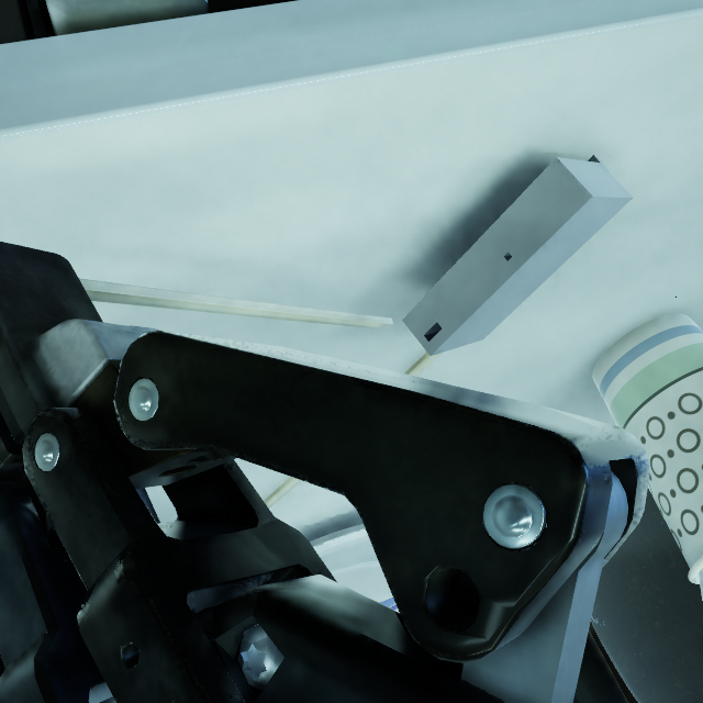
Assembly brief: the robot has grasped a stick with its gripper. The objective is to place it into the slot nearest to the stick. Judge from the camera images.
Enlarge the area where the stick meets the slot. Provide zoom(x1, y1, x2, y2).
zoom(320, 240, 450, 370)
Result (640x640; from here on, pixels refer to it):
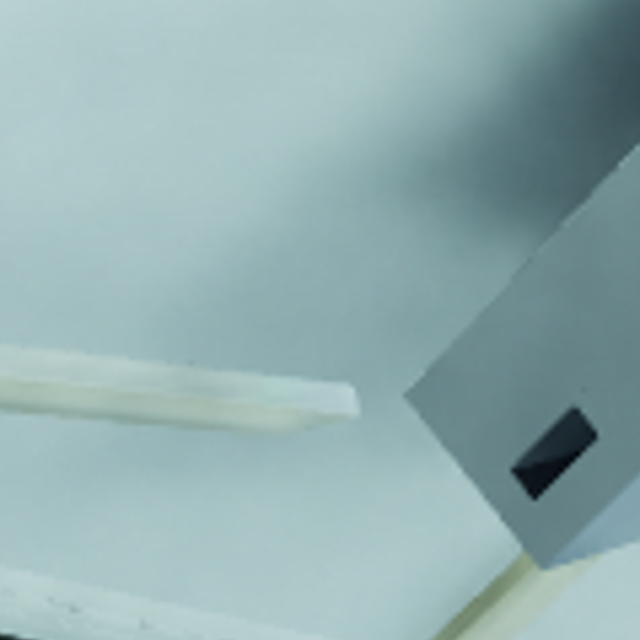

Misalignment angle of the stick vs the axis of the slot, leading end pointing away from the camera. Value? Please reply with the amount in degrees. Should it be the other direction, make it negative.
7

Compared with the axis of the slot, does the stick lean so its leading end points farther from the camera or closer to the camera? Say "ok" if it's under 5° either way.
Farther

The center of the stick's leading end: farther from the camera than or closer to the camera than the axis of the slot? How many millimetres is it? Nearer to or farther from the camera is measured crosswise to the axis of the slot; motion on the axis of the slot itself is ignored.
Closer, 2 mm

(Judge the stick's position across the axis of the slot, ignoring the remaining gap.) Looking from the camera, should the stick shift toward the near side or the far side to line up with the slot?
Far side
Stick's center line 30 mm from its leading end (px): (88, 384)
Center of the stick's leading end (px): (315, 410)
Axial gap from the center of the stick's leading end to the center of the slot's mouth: 33 mm
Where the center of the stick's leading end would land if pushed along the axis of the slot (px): (557, 356)
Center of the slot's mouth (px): (554, 453)
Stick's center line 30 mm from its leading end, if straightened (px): (51, 470)

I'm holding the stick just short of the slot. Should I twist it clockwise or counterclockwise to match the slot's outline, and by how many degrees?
Counterclockwise, 27 degrees.

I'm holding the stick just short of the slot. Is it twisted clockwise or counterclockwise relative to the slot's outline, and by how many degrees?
Clockwise, 27 degrees.
